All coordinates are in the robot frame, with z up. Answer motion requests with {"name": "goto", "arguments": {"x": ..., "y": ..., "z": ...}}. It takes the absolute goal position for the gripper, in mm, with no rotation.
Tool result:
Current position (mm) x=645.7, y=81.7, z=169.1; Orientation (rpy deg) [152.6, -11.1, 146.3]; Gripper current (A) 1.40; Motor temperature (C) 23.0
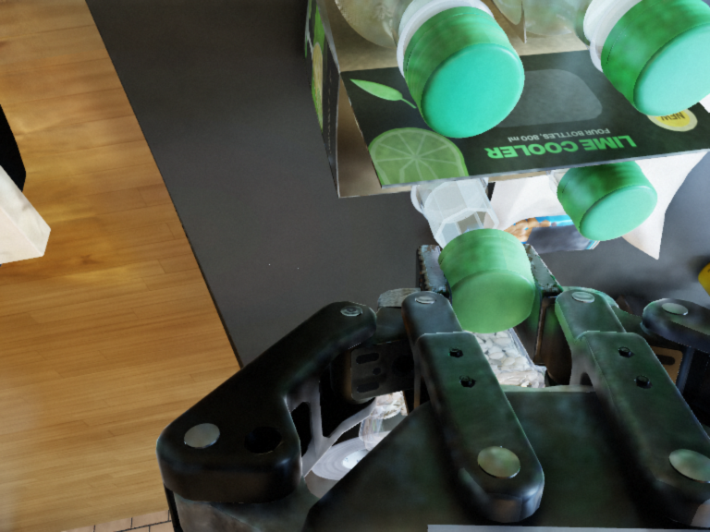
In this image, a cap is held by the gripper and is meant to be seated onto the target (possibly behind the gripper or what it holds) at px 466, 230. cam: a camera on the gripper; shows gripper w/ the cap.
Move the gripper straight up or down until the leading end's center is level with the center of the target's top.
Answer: {"name": "goto", "arguments": {"x": 645.7, "y": 81.7, "z": 155.2}}

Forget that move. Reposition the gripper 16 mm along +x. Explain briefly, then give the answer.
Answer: Now at x=645.7, y=81.7, z=169.1
Move by x=16.0, y=0.0, z=0.0
x: 645.7 + 16.0 = 661.7
y: 81.7 + 0.0 = 81.7
z: 169.1 + 0.0 = 169.1
=> {"name": "goto", "arguments": {"x": 661.7, "y": 81.7, "z": 169.1}}
